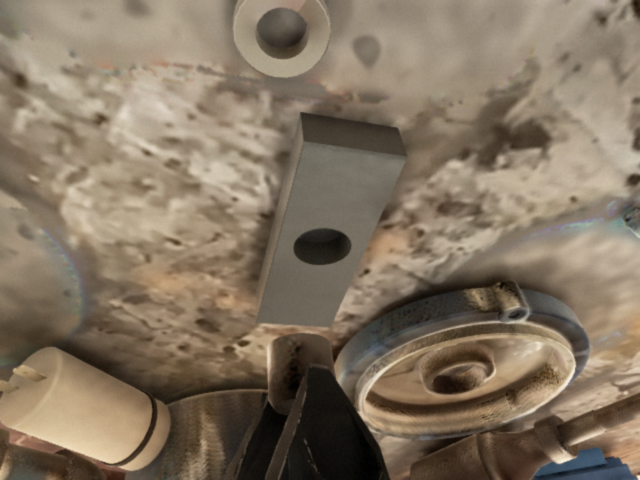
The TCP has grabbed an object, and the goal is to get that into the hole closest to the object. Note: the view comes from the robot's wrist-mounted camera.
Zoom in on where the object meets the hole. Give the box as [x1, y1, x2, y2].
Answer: [160, 150, 430, 420]
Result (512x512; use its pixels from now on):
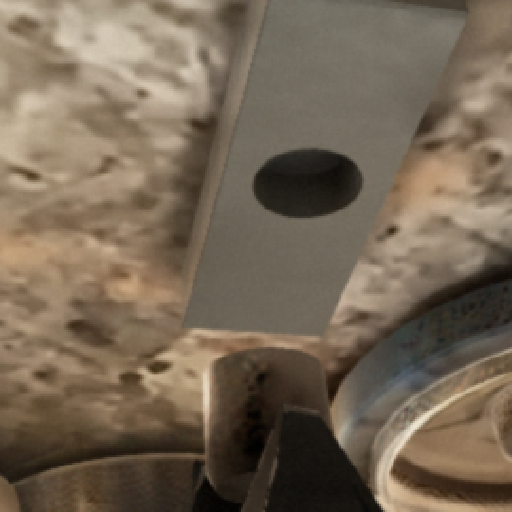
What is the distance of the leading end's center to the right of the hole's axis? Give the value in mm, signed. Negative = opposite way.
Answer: -9
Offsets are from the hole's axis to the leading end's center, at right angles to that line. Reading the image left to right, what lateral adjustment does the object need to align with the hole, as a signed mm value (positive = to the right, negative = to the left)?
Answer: +9 mm
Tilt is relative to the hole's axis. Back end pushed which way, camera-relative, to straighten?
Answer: Toward the camera.
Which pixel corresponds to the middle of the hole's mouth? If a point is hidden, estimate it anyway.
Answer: [308, 184]
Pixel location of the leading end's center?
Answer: [263, 373]
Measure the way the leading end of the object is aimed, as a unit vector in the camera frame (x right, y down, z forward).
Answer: [-0.09, -0.80, 0.60]
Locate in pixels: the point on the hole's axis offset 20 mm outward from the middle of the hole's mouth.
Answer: [320, 281]
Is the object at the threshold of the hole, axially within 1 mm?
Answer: no
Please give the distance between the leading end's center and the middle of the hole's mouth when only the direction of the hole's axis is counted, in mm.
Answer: 35 mm
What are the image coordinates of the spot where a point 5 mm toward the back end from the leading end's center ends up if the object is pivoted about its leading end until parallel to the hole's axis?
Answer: [265, 405]
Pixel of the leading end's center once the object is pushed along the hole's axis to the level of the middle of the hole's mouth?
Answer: [251, 190]
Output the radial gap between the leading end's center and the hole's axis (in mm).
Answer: 9 mm
